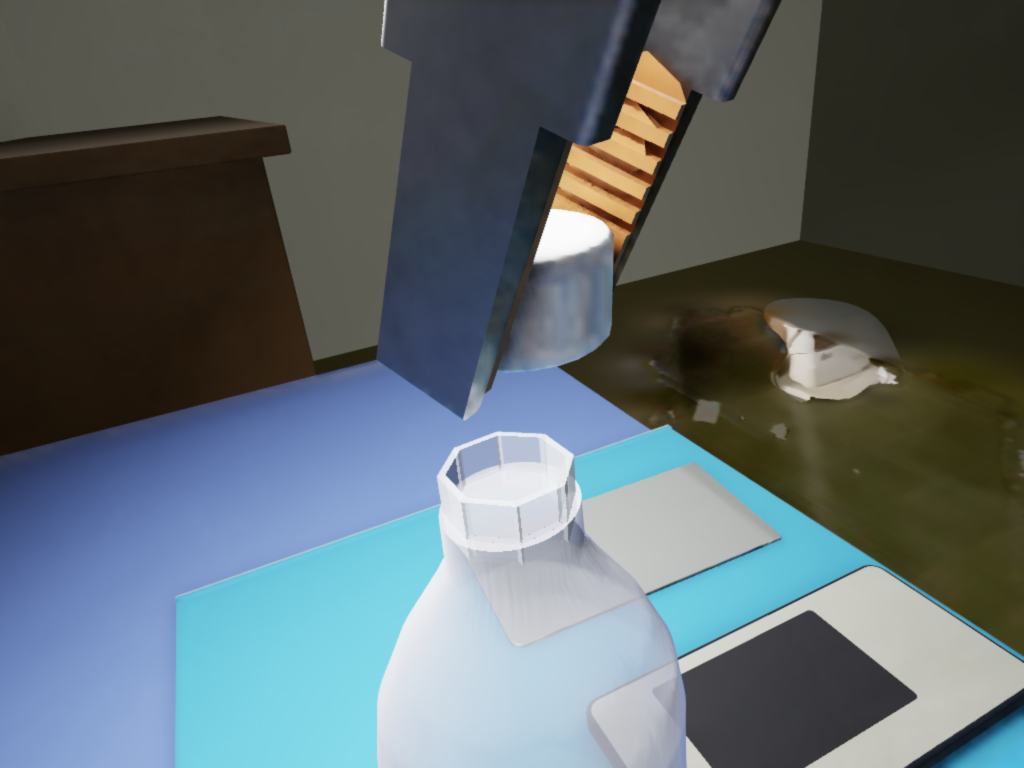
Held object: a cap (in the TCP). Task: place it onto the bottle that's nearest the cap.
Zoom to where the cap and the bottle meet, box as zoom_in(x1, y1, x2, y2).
zoom_in(390, 290, 730, 630)
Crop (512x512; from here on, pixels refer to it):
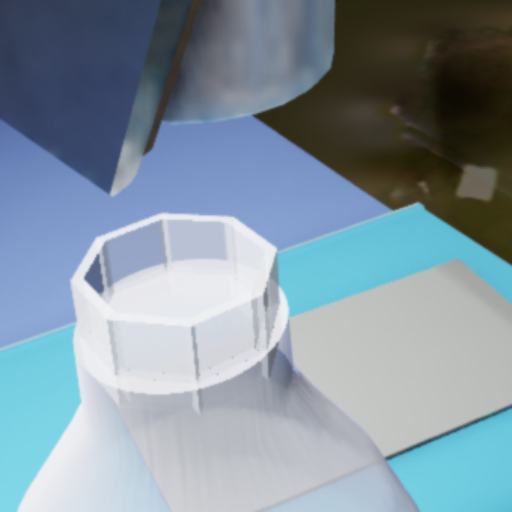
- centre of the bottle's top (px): (174,263)
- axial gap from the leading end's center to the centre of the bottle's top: 26 mm
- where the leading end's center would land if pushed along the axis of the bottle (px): (208,277)
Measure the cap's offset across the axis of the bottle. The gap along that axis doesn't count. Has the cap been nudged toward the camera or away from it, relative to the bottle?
Toward it
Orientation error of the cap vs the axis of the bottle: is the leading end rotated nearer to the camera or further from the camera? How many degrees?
2.3° further
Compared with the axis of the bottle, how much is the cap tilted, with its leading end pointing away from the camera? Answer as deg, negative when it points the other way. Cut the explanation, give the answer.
2.3
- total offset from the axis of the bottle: 5 mm
